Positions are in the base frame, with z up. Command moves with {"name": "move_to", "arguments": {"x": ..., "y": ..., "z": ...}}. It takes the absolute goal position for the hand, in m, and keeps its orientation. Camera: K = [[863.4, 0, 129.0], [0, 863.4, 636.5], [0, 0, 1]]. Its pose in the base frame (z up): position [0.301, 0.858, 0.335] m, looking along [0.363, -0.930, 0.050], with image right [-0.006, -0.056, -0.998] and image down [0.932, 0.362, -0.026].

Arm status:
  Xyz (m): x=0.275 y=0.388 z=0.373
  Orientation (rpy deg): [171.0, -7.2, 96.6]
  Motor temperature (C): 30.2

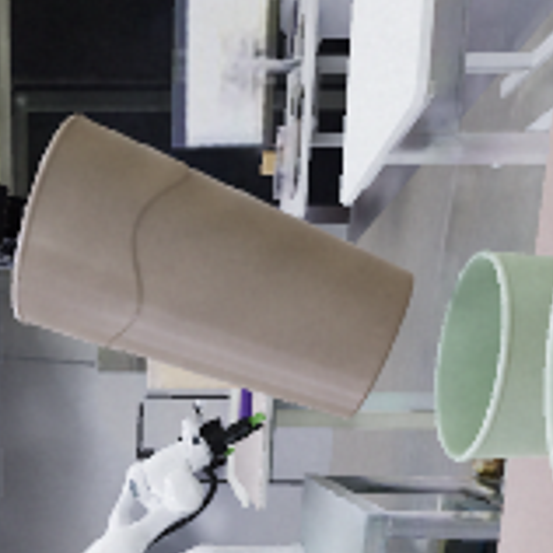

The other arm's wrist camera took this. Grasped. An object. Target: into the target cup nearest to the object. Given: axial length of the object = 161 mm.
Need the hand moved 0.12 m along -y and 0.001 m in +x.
{"name": "move_to", "arguments": {"x": 0.276, "y": 0.268, "z": 0.373}}
